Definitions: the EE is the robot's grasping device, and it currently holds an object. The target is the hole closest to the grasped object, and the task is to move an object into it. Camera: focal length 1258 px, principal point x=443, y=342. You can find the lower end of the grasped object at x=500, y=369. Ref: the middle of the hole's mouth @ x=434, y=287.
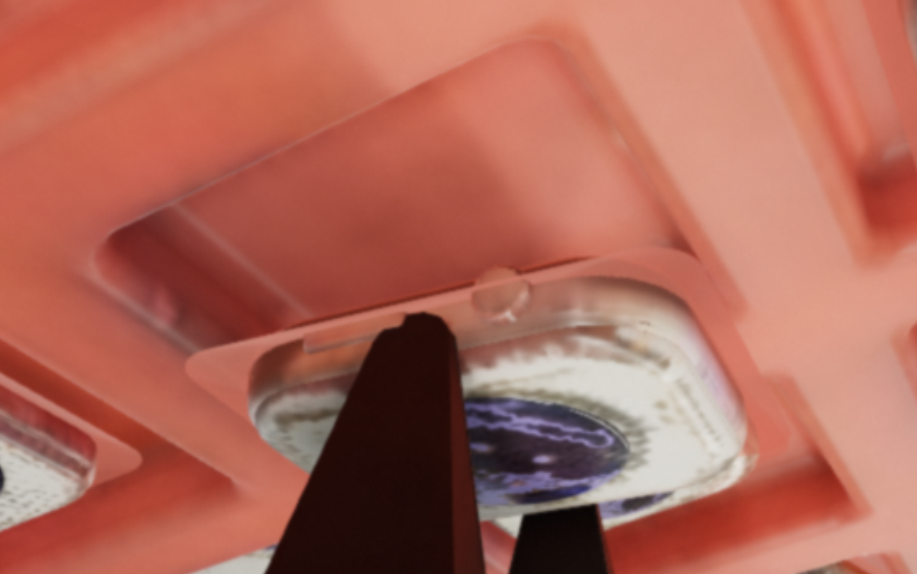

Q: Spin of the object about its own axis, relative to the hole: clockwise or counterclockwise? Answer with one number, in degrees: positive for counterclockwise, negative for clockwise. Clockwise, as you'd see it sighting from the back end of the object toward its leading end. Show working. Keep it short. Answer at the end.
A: Across its leading end, its midline runs from x=314, y=408 to x=711, y=326
Matched to the hole, that would run from x=320, y=413 to x=707, y=320
So it's rolled about 3° clockwise
Final answer: -3

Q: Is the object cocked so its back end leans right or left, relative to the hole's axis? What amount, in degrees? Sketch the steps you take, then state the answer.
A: Leading end at x=500, y=369
10 mm back along its center line: x=500, y=457
If it were straight, that would be at x=512, y=453
The difference has a component of 12.2 px left
At about 9.94 px/mm, that's 12.2 / 9.94 = 1.2 mm
Its back end leans asin(1.2 / 10) = 7° that way, so its leading end points right
Final answer: 7 degrees left

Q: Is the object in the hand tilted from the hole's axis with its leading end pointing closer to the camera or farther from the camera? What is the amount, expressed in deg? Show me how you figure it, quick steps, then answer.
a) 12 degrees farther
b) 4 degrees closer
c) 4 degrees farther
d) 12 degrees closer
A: If it were straight, the object would be seen about 58° from end-on
It's seen about 62° from end-on
Its back end leans 62 - 58 = 4° farther from the camera, so its leading end points closer to the camera
Final answer: b

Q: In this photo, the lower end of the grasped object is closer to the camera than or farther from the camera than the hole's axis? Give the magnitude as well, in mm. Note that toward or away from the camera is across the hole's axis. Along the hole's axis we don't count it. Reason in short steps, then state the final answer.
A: Leading end at x=500, y=369, hole at x=434, y=287
Gap along the axis ≈ 15.9 mm
Pushed straight in, it lands at x=482, y=250
Its miss has a component of 29.8 px closer to the camera
Scale that way ≈ 5.25 px/mm
Offset = 29.8 / 5.25 = 5.7 mm
Final answer: 5.7 mm closer

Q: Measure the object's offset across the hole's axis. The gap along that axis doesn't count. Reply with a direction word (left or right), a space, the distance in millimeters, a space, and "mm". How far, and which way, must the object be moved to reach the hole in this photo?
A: left 6.0 mm

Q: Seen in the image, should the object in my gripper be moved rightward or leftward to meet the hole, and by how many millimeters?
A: Leftward, 6.0 mm

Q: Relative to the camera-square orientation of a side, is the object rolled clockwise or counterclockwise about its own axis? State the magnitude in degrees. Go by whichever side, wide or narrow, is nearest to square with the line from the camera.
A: 23 degrees counterclockwise

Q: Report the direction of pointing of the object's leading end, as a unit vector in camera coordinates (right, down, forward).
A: [0.02, -0.87, 0.49]

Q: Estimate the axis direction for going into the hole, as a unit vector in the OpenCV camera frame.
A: [-0.10, -0.83, 0.55]
